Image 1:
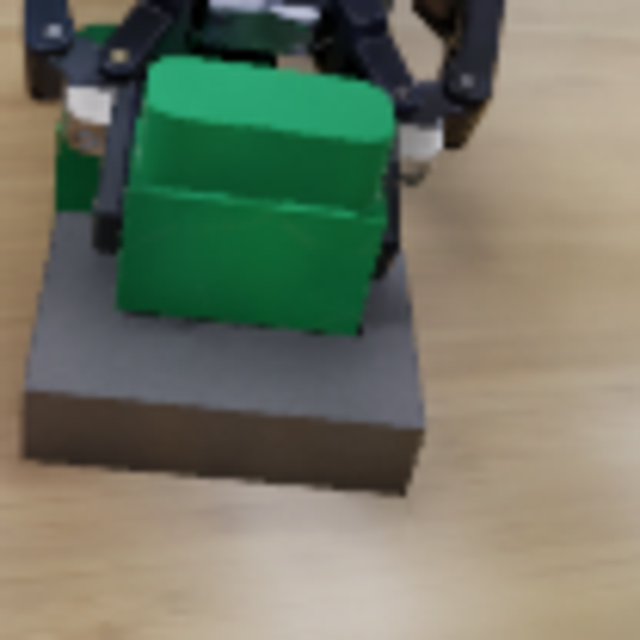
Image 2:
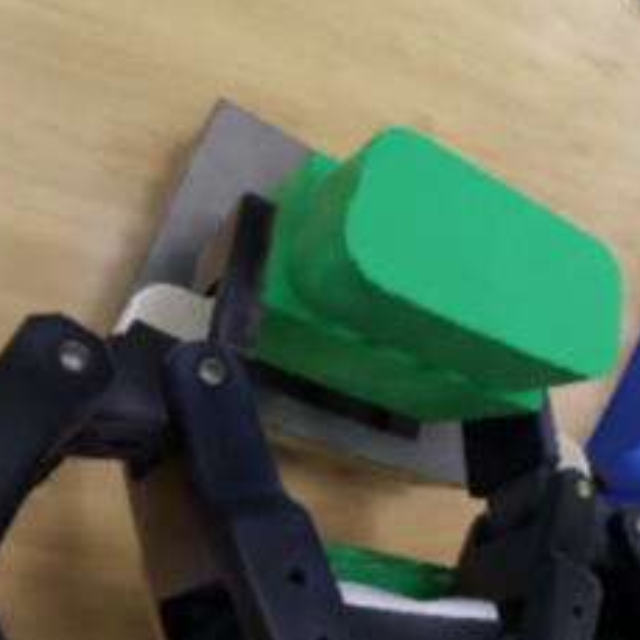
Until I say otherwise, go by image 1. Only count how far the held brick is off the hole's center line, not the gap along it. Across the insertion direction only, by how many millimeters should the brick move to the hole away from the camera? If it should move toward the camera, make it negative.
+4.1 mm
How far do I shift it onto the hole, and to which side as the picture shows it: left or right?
1.2 mm to the right
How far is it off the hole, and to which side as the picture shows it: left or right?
1.2 mm to the left
